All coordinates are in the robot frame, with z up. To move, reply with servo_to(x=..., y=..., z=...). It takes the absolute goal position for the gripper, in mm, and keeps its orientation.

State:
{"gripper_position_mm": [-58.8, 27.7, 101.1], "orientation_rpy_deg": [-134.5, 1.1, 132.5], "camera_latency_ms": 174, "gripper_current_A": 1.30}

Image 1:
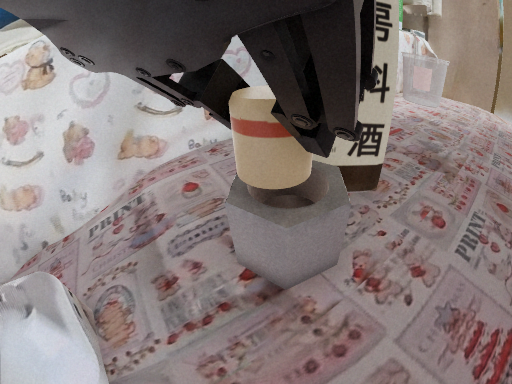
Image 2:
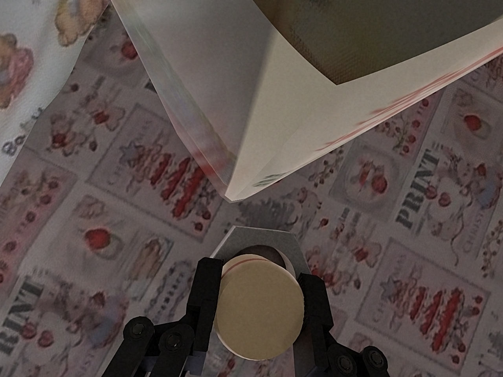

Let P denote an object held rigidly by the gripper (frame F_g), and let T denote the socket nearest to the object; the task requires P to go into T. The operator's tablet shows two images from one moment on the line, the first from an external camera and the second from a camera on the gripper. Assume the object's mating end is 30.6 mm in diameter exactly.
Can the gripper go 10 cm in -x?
servo_to(x=-158.8, y=27.7, z=101.1)
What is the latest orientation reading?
[-134.5, 1.1, 132.5]
